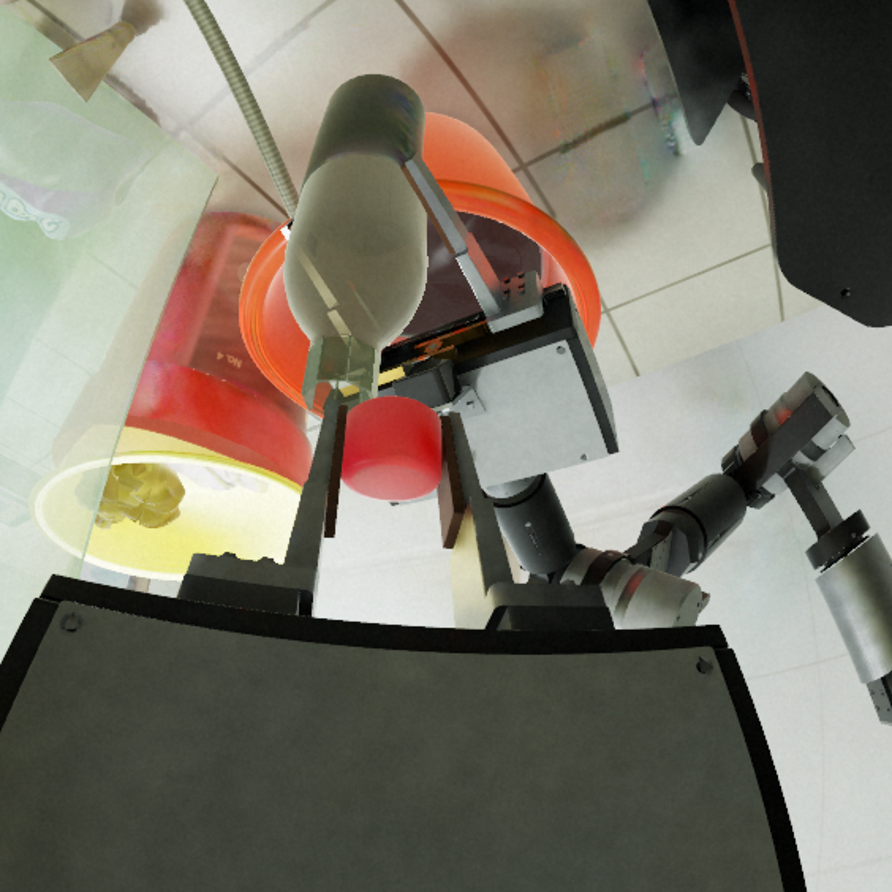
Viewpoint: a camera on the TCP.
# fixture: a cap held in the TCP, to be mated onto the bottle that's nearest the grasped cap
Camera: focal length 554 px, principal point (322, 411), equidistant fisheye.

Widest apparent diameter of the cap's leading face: 93 px
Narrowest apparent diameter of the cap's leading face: 51 px
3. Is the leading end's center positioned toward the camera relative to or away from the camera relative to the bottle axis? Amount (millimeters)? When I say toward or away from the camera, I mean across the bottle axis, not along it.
Toward, 3 mm
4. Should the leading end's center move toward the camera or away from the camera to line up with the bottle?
Away
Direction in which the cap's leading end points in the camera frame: [0.11, -0.83, 0.55]
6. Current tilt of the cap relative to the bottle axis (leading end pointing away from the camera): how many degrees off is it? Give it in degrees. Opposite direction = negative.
-1
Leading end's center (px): (393, 420)
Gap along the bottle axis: 8 mm
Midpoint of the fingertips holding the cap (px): (391, 427)
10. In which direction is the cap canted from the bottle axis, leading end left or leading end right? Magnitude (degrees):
0°
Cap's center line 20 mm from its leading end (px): (390, 474)
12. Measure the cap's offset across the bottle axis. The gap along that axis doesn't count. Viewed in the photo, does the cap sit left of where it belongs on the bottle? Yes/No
No
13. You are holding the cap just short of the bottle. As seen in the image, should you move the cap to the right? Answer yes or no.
No
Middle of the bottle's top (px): (338, 401)
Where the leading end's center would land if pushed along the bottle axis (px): (394, 401)
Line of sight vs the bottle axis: 55°
